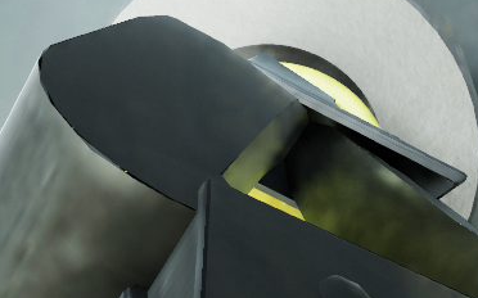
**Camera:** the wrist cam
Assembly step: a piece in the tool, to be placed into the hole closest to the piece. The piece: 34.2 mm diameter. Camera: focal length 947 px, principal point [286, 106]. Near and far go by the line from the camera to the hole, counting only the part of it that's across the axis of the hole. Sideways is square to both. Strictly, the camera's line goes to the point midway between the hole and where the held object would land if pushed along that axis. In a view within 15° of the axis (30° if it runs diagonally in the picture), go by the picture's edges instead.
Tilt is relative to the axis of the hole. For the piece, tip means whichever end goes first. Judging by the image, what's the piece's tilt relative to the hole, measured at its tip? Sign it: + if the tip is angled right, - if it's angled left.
3°

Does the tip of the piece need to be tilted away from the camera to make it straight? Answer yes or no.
yes

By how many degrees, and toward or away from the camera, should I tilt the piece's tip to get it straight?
4 degrees, away from the camera.

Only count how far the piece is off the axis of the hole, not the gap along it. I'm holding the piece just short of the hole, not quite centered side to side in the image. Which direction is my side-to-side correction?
Leftward.

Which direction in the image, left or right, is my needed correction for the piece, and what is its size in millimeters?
Left, 2.4 mm

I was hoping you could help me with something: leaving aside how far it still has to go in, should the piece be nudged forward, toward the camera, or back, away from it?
back

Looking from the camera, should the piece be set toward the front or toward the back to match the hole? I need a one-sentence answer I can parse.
It should be set toward the back.

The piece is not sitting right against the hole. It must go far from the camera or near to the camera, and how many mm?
Far from the camera, by 1.7 mm.
